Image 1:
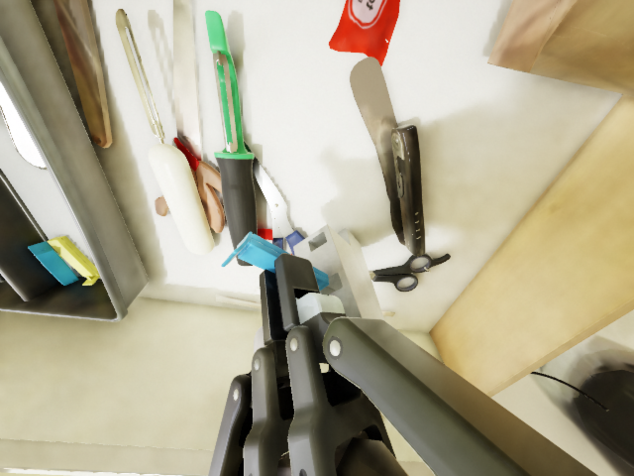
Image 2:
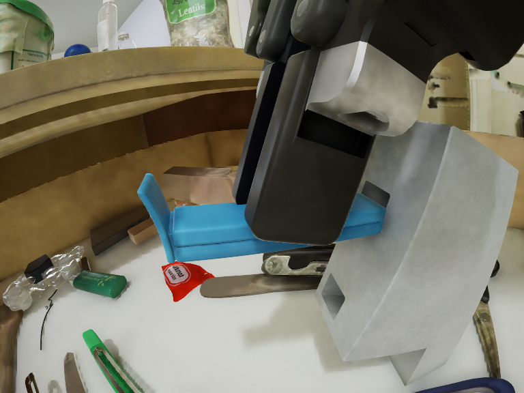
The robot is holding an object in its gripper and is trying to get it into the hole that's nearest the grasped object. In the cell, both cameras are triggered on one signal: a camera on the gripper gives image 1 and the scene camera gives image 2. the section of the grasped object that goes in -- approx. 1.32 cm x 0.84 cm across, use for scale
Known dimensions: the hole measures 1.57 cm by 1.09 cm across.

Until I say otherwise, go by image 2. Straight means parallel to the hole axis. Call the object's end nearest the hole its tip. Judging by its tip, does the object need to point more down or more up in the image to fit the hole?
down
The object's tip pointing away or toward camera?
away
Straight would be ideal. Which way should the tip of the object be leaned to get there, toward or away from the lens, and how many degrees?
Toward the lens, 7°
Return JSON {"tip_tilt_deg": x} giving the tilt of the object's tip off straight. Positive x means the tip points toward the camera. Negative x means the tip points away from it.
{"tip_tilt_deg": -7}
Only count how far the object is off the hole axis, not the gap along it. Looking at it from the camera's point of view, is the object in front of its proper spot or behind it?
front
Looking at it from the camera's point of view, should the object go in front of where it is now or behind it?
behind
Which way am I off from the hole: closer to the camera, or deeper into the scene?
Closer to the camera.
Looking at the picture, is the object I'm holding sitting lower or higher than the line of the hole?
lower
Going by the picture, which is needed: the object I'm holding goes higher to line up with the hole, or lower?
higher
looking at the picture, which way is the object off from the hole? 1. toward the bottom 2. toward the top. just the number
1
